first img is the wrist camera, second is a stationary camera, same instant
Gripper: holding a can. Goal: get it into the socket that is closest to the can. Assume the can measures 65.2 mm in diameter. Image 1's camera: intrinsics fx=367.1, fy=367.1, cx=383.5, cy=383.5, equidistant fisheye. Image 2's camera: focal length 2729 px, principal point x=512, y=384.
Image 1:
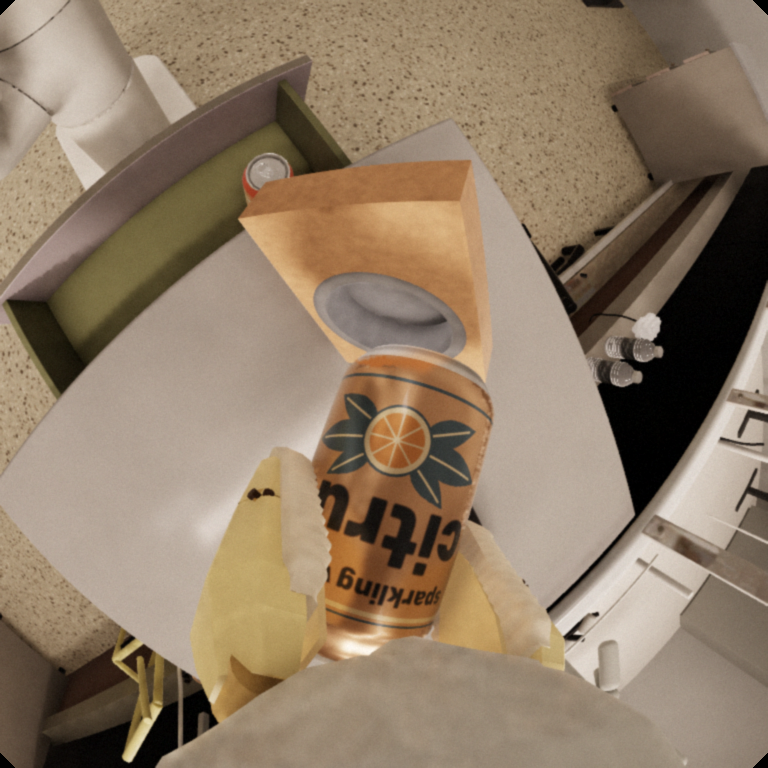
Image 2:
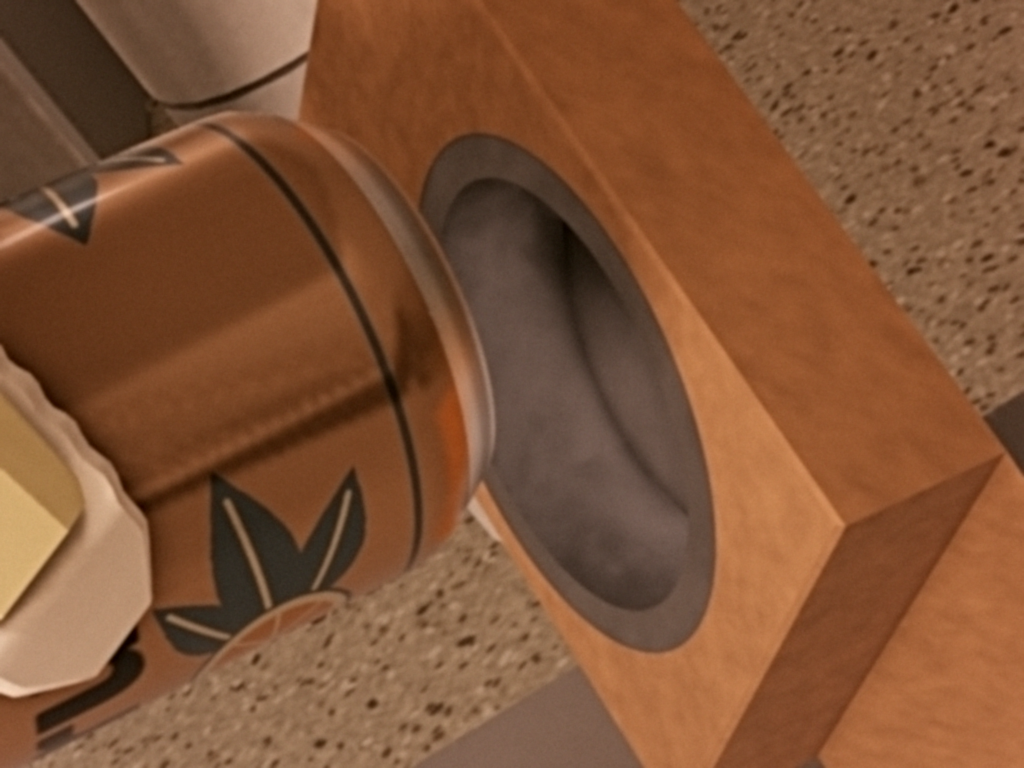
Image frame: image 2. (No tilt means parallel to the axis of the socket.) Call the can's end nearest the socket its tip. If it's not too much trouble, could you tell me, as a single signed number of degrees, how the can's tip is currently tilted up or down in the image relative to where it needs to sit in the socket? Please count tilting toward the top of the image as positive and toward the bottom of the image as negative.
+3°
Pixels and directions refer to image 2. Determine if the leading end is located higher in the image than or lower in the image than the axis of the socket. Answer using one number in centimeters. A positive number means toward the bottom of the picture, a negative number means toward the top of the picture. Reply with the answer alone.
-2.0
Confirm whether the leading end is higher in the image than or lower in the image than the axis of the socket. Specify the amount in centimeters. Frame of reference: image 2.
2.0 cm higher
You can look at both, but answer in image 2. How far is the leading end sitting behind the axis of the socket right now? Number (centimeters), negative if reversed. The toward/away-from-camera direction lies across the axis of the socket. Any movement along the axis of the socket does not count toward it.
-2.2
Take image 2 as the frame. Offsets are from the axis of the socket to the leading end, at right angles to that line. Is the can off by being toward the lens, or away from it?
Toward the lens, 22 mm.
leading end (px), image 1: x=425, y=374
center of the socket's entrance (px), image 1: x=387, y=324
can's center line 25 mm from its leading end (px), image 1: x=408, y=429
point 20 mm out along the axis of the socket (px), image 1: x=375, y=359
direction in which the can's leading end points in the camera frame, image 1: [0.30, -0.91, 0.30]
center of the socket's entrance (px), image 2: x=556, y=396
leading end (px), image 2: x=389, y=308
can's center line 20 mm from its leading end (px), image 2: x=259, y=368
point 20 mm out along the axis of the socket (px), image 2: x=438, y=446
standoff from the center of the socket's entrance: 2.8 cm
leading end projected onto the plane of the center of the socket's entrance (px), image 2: x=564, y=239
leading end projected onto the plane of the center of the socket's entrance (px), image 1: x=440, y=321
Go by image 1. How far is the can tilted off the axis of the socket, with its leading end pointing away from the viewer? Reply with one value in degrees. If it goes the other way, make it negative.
-3
